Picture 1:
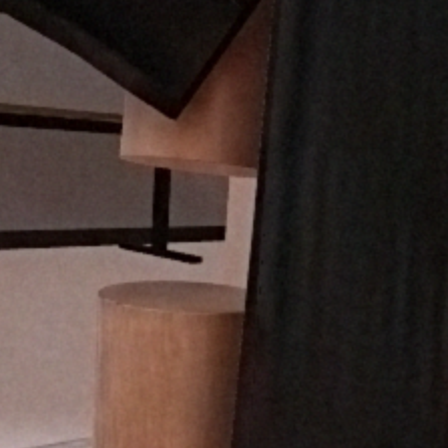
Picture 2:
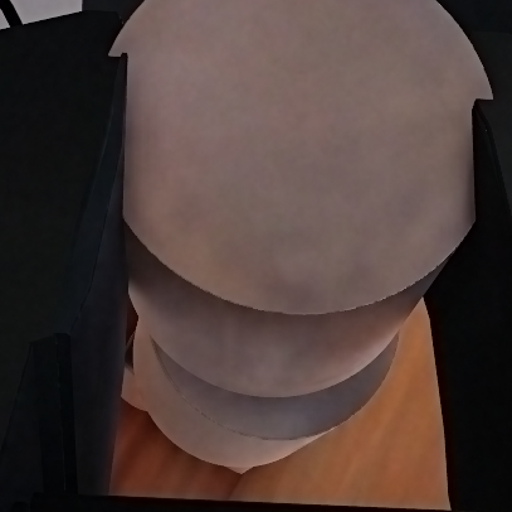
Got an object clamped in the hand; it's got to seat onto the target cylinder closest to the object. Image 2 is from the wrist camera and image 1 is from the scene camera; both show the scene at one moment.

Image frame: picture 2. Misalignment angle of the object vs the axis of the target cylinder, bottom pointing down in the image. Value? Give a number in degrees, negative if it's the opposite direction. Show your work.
Bottom at (271, 241)
20 mm back along its center line: (286, 163)
If it were straight, that would be at (313, 169)
The difference has a component of 5.5 px up in the image
At about 12.0 px/mm, that's 5.5 / 12.0 = 0.5 mm
Its upper end leans asin(0.5 / 20) = 1° that way, so its bottom points down in the image
=> +1
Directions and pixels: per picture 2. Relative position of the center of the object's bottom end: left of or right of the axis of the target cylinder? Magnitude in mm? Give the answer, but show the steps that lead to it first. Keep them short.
Bottom at (271, 241), target cylinder at (275, 302)
Gap along the axis ≈ 20.8 mm
Pushed straight on, it lands at (240, 293)
Its miss has a component of 35.1 px left
Scale that way ≈ 8.74 px/mm
Offset = 35.1 / 8.74 = 4.0 mm
=> 4.0 mm left
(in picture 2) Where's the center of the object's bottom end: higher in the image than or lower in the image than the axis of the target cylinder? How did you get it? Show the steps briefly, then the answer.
Bottom at (271, 241), target cylinder at (275, 302)
Gap along the axis ≈ 20.8 mm
Pushed straight on, it lands at (240, 293)
Its miss has a component of 8.1 px up in the image
Scale that way ≈ 8.91 px/mm
Offset = 8.1 / 8.91 = 0.9 mm
=> higher
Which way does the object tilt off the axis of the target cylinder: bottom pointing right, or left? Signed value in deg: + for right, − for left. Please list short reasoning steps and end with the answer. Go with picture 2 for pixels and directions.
Bottom at (271, 241)
20 mm back along its center line: (286, 163)
If it were straight, that would be at (313, 169)
The difference has a component of 26.3 px left
At about 12.44 px/mm, that's 26.3 / 12.44 = 2.1 mm
Its upper end leans asin(2.1 / 20) = 6° that way, so its bottom points right
=> +6
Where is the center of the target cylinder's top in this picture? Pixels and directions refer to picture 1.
(187, 294)
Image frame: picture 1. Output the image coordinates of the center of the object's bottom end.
(206, 168)
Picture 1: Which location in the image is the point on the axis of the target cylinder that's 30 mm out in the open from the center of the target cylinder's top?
(196, 110)
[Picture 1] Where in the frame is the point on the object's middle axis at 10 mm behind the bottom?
(212, 107)
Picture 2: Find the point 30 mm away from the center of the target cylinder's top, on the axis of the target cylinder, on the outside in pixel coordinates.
(333, 223)
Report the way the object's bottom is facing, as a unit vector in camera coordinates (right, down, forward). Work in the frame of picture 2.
[-0.05, 0.48, 0.87]
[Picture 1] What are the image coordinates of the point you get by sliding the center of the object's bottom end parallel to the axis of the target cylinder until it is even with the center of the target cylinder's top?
(199, 291)
